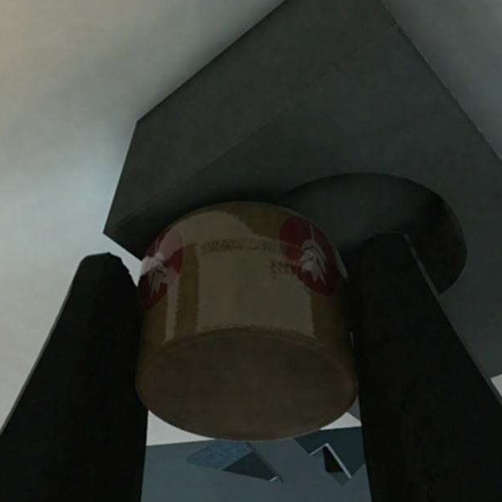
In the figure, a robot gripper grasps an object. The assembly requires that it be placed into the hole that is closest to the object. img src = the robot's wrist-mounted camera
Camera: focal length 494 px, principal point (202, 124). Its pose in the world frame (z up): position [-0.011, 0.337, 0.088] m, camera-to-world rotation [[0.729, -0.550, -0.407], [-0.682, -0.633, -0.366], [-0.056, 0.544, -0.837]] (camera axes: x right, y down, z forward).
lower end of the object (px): (241, 272)
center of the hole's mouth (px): (347, 262)
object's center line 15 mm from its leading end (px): (244, 351)
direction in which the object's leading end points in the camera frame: [0.04, -0.57, 0.82]
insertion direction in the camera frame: [0.06, -0.54, 0.84]
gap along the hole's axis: 1 mm
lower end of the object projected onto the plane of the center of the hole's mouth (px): (241, 265)
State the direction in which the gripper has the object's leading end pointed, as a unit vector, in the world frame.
[0.01, 0.04, -1.00]
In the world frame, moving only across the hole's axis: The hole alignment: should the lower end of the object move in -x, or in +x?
+x
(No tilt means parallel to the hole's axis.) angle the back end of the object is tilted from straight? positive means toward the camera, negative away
-2°
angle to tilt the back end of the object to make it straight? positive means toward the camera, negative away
+2°
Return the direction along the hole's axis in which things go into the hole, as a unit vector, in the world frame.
[0.00, 0.00, -1.00]
